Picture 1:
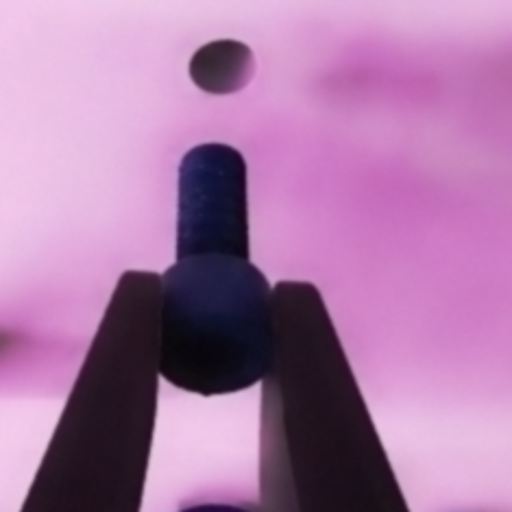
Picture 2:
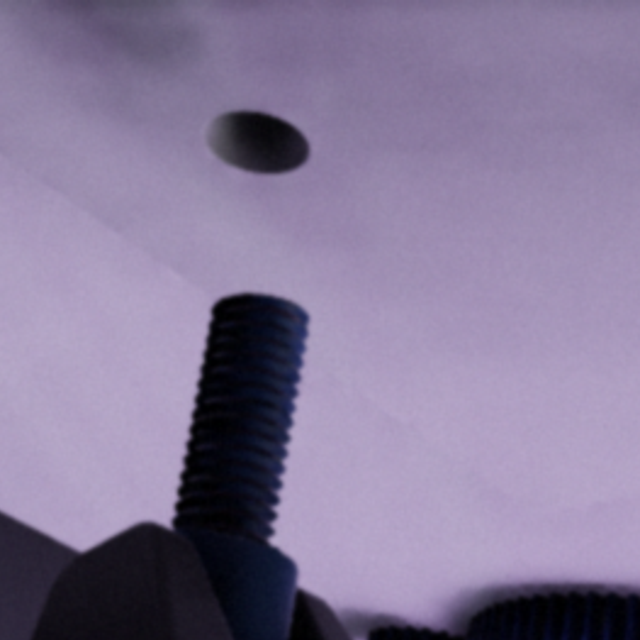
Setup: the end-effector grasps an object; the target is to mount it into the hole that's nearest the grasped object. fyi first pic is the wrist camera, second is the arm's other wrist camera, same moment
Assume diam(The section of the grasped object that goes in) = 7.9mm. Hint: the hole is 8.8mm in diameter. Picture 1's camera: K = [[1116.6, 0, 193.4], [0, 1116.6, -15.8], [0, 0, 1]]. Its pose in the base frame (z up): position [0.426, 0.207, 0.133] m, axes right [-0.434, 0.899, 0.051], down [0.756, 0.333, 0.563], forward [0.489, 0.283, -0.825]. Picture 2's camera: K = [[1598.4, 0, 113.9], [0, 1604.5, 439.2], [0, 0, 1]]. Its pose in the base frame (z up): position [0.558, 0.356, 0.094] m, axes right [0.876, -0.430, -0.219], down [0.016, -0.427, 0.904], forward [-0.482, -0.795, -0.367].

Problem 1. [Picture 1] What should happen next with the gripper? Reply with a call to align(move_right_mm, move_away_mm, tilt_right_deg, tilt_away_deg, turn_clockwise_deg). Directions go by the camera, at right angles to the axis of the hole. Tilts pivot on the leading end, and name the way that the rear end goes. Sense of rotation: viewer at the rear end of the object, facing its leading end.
align(2.7, -2.1, 3, 2, 0)
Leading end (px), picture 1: (212,165)
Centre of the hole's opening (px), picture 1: (224,67)
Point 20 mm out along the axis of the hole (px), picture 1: (236,176)
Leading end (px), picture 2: (261,314)
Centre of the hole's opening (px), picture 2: (255,144)
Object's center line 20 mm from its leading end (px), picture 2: (218,553)
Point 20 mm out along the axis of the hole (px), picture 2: (208,356)
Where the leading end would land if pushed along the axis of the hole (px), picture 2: (295,150)
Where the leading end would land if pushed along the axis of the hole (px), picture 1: (204,82)
